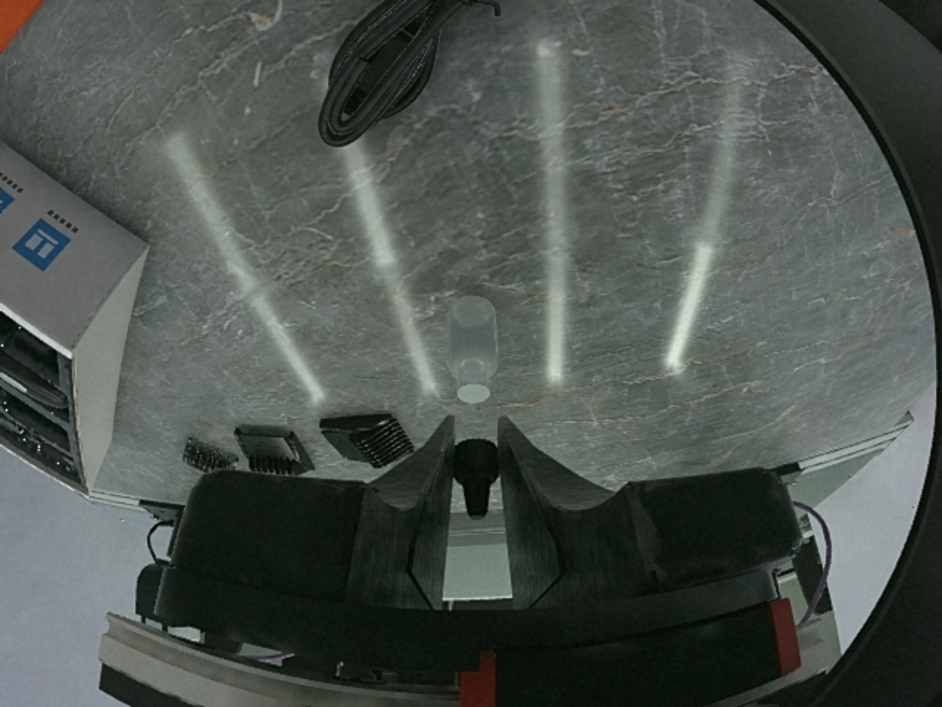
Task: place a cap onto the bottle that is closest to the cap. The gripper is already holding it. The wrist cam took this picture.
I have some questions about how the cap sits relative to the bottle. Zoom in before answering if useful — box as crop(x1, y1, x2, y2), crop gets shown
crop(350, 370, 550, 570)
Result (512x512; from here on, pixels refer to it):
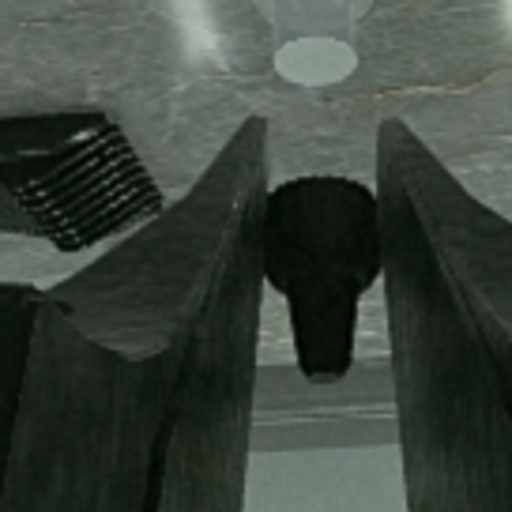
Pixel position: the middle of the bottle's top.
(315, 61)
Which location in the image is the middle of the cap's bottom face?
(320, 202)
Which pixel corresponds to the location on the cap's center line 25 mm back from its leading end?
(324, 375)
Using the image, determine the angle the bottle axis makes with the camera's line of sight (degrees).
54.0°
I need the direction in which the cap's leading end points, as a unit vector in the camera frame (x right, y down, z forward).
[-0.02, -0.75, 0.66]
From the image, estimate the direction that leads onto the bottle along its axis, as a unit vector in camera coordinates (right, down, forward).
[-0.01, -0.75, 0.66]
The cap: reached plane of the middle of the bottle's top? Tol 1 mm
No
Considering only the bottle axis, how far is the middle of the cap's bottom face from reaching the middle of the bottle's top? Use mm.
18 mm
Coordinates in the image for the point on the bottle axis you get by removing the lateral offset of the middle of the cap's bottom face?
(317, 175)
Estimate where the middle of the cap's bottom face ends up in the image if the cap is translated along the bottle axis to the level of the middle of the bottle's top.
(317, 91)
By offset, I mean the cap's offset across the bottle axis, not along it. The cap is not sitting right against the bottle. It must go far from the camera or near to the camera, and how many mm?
Near to the camera, by 7 mm.
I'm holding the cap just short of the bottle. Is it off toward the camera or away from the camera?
It's off away from the camera.
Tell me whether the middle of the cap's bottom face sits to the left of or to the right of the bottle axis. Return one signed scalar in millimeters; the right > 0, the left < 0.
0
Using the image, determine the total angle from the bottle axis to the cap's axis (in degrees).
0.2°
